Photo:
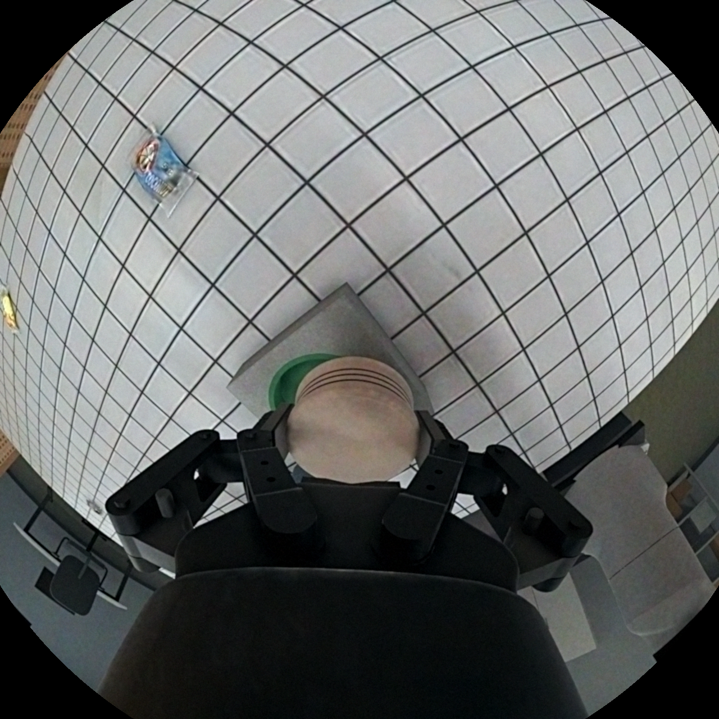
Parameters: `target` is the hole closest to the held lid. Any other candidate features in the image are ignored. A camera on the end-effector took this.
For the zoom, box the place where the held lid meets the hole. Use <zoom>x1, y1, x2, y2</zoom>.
<zoom>260, 180, 560, 480</zoom>
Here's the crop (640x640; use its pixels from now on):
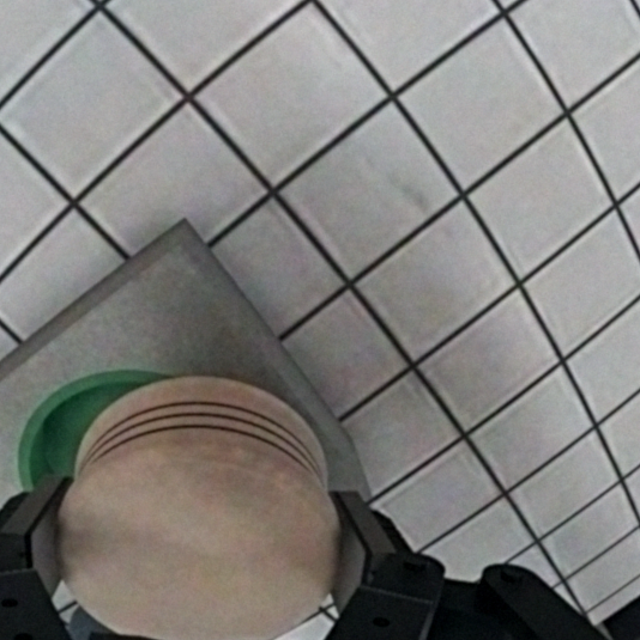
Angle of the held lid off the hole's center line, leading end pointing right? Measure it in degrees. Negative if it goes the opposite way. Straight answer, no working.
1
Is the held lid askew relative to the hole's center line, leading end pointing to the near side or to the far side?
Near side
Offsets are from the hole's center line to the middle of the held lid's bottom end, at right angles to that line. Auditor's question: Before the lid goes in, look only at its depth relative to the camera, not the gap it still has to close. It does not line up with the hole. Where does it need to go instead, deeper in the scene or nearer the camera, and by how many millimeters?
Deeper in the scene, 17.2 mm
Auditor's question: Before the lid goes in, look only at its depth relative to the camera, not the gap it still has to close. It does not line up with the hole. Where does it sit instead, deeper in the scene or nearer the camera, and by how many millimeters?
Nearer the camera, 17.2 mm
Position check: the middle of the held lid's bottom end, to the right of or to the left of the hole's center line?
Right
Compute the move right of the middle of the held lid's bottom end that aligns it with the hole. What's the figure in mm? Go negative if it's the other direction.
-18.1
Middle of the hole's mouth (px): (136, 479)
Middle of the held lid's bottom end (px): (200, 486)
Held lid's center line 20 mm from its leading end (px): (198, 539)
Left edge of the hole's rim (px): (29, 466)
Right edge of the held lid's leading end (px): (323, 498)
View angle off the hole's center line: 37°
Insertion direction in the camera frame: [0.00, -0.46, 0.89]
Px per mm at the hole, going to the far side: 2.6
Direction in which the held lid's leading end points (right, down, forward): [0.01, -0.49, 0.87]
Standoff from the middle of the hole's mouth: 23.0 mm
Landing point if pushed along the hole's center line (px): (202, 438)
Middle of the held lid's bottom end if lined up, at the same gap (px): (127, 528)
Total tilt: 2°
